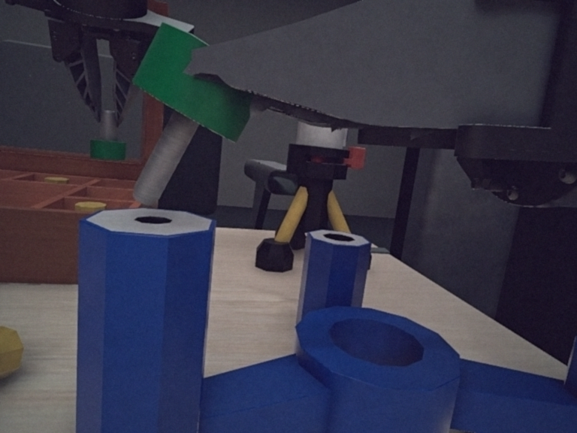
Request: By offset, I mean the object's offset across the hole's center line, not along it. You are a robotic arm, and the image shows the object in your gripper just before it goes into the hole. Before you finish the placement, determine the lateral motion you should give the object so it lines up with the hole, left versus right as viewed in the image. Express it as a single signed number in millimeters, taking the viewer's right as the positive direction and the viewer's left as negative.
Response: +3.4 mm

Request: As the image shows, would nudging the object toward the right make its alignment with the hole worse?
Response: No

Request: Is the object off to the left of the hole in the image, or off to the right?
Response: It's off to the left.

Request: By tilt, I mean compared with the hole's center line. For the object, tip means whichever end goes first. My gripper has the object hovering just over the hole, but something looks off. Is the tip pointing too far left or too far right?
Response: Too far left.
